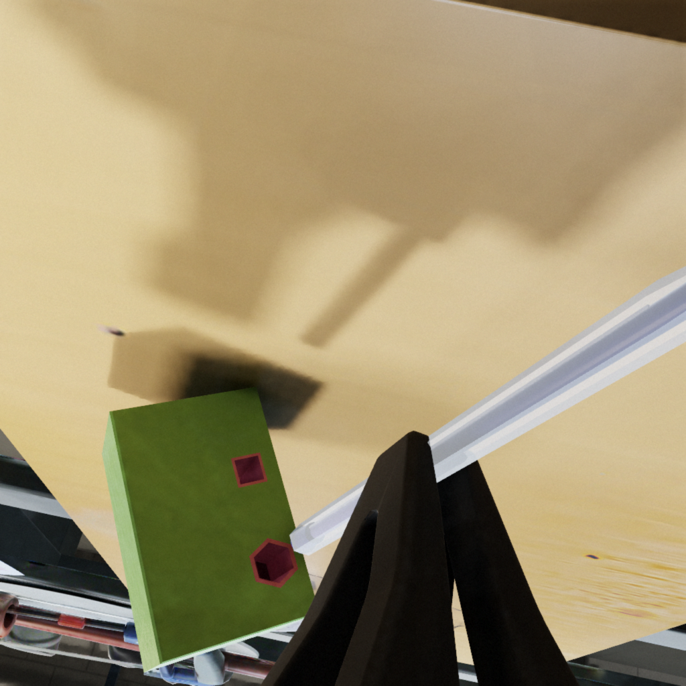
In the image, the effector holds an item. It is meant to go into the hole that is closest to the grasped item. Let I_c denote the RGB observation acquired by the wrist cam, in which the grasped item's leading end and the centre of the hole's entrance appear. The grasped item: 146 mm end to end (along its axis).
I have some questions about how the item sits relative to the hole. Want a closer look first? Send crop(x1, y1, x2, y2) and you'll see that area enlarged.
crop(210, 470, 350, 610)
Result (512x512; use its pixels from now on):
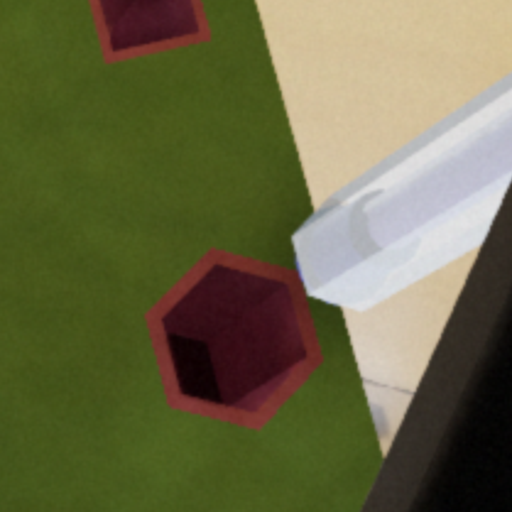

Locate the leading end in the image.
[339, 264]

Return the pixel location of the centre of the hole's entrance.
[234, 337]

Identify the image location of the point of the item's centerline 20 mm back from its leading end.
[450, 195]

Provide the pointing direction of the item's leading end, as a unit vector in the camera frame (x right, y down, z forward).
[-0.40, 0.44, 0.80]

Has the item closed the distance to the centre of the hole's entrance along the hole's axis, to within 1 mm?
No

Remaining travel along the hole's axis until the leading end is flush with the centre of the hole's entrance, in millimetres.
21.5 mm

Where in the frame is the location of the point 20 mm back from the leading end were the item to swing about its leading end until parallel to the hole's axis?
[428, 200]

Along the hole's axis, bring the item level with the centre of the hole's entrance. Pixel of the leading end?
[259, 321]

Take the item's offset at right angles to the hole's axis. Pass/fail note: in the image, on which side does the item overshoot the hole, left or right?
Right

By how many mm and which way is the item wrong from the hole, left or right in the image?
1.9 mm right

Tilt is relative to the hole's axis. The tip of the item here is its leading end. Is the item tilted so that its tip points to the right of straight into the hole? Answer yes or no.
no

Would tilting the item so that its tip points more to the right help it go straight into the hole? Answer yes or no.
yes

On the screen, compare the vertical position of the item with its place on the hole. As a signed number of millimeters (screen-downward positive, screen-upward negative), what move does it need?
+1.3 mm

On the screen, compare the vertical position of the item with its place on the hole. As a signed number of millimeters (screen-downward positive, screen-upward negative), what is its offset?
-1.3 mm

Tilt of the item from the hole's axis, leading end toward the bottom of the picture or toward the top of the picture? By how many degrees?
Down, 1 deg
